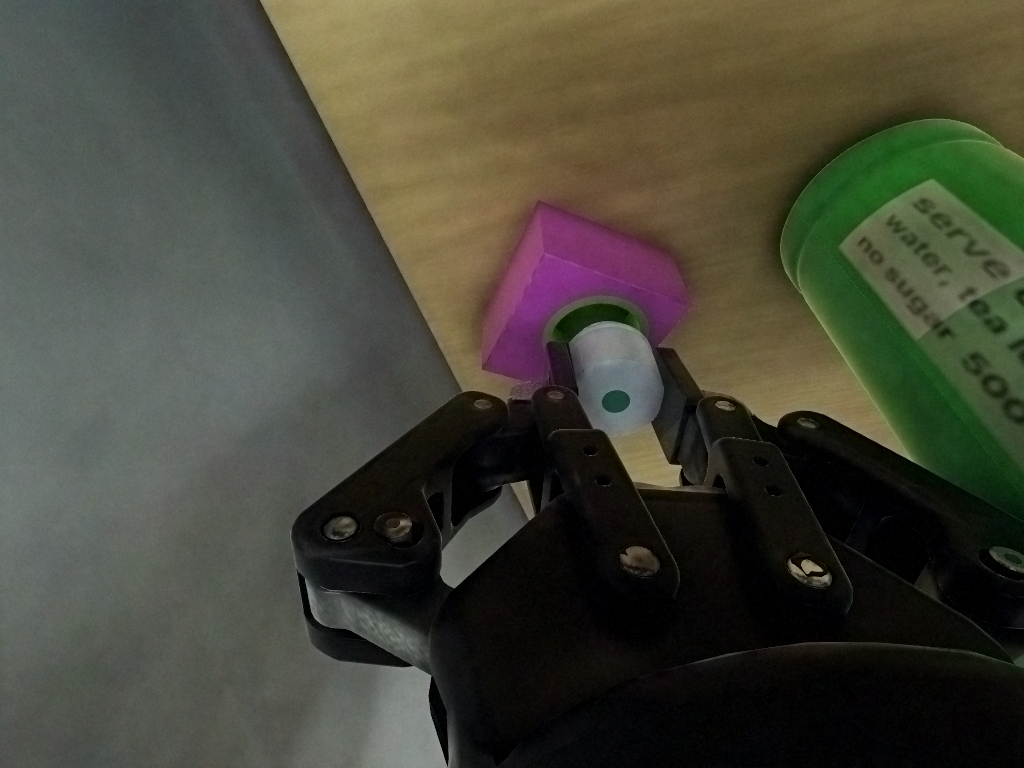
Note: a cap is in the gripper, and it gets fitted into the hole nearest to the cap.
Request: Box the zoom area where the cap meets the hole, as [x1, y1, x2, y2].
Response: [500, 270, 700, 470]
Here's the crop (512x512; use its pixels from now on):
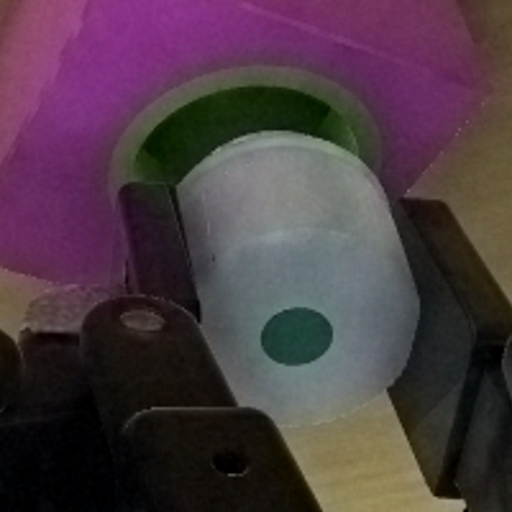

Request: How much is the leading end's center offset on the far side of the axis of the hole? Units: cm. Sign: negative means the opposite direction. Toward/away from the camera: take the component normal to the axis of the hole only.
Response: 0.26

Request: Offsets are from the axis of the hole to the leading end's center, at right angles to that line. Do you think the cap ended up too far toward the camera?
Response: No

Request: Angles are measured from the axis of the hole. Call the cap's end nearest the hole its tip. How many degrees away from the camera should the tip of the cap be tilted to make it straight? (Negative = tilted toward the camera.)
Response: -13°

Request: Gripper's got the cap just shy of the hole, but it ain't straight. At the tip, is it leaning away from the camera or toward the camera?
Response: Away
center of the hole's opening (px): x=243, y=175
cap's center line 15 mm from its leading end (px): x=282, y=273
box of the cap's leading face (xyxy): [176, 130, 362, 288]
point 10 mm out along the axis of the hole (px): x=253, y=225
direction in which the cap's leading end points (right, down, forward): [0.04, -0.57, 0.82]
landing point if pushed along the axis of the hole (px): x=263, y=184
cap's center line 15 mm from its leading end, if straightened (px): x=285, y=293
